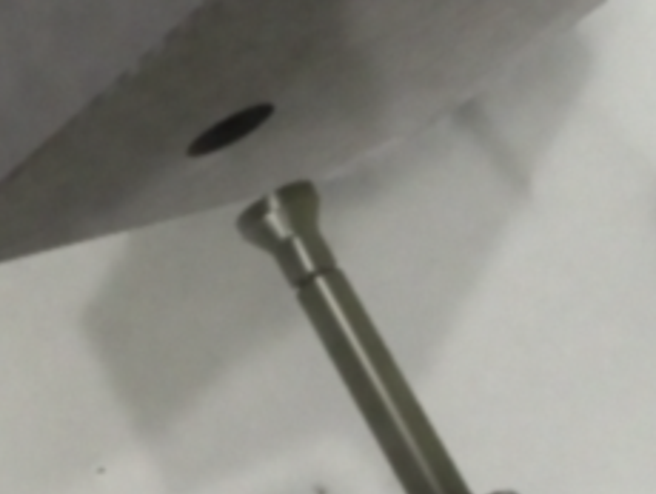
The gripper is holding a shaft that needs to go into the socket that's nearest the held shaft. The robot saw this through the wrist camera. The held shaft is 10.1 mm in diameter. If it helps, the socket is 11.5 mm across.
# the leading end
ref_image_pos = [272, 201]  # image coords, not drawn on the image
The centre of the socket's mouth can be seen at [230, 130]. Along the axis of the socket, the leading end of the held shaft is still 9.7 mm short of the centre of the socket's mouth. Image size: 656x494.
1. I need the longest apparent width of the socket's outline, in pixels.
99 px
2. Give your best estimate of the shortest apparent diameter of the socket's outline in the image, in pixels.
25 px
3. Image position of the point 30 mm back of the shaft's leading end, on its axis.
[405, 435]
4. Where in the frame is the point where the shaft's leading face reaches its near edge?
[265, 189]
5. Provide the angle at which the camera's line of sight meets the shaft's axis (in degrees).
73°
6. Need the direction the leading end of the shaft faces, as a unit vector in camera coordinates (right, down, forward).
[-0.52, -0.81, 0.28]
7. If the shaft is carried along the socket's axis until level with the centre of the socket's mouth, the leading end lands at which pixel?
[231, 130]
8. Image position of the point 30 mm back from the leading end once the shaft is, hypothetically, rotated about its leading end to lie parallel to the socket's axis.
[406, 433]
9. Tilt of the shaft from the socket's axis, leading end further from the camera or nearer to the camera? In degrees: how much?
Further, 8°
